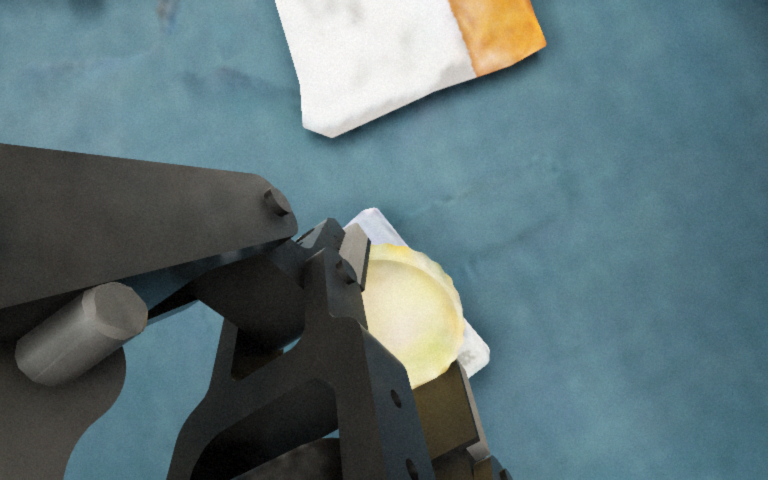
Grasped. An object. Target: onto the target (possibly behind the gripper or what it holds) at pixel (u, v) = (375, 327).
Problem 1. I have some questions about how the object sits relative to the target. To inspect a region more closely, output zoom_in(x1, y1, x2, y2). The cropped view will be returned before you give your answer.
zoom_in(140, 30, 590, 480)
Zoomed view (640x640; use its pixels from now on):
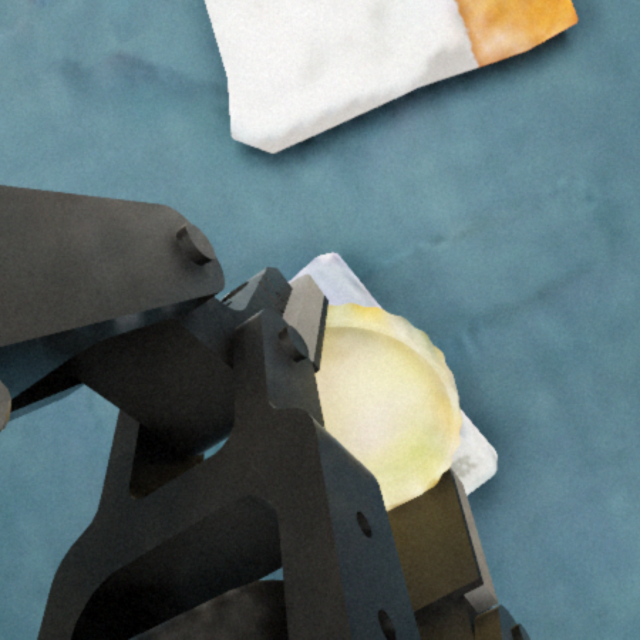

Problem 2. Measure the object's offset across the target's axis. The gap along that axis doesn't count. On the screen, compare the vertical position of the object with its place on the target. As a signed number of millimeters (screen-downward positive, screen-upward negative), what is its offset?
-7.9 mm

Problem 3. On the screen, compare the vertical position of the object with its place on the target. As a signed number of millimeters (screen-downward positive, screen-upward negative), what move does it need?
+7.9 mm

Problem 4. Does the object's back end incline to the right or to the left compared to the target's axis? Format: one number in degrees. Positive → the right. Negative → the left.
0.2

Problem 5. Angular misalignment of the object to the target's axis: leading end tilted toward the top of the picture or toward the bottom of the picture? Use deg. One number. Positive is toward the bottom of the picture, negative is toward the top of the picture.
-24.1

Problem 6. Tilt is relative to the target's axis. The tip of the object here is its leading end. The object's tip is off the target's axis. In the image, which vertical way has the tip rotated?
Up

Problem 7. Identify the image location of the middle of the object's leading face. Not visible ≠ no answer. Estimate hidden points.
[349, 400]

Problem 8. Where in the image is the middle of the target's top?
[334, 422]

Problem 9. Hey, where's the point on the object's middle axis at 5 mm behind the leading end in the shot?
[347, 412]

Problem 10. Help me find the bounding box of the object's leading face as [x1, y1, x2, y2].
[244, 302, 455, 486]

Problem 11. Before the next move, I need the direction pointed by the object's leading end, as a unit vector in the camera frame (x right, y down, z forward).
[0.08, -0.36, 0.93]

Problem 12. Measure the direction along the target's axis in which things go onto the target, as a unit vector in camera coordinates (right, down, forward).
[0.09, 0.05, 0.99]

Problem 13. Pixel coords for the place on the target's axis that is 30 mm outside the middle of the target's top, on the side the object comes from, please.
[318, 445]

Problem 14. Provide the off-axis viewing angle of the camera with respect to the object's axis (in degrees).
31.3°

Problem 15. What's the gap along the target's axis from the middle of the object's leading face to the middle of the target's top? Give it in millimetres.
Hard to tell when looking along the axis: probably 16 to 33 mm. A look from the side would settle it.

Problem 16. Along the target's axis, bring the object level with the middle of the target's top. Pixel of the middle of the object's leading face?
[355, 391]
